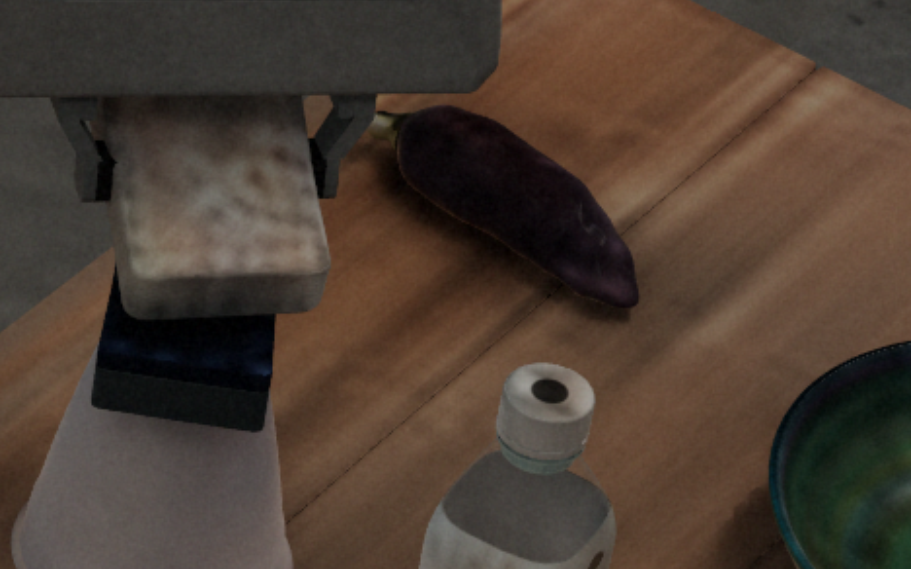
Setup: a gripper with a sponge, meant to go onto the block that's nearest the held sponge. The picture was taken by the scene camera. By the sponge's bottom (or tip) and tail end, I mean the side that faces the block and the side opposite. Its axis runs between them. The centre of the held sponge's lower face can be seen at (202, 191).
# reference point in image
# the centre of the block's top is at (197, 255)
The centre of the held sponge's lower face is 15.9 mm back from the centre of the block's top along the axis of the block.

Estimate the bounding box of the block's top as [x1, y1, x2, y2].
[97, 141, 293, 376]
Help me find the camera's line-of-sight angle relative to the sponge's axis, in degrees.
39
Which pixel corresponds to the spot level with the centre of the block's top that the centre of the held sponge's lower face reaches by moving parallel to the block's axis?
(197, 225)
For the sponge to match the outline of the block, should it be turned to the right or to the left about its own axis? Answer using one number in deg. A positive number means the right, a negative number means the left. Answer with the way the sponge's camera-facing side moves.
-14
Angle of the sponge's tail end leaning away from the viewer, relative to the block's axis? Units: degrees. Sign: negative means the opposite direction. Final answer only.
-14
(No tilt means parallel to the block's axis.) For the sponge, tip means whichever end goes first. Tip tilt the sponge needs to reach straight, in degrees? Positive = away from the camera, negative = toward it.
-14°
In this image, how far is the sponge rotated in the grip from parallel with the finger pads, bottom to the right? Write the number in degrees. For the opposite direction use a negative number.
0
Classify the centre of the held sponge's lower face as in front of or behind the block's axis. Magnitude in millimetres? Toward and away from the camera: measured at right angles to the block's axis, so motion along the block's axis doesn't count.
18 mm behind
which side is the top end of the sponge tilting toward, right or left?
right
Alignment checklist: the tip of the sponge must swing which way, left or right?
right
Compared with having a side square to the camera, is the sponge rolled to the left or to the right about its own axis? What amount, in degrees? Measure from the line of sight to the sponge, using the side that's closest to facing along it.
18 deg right
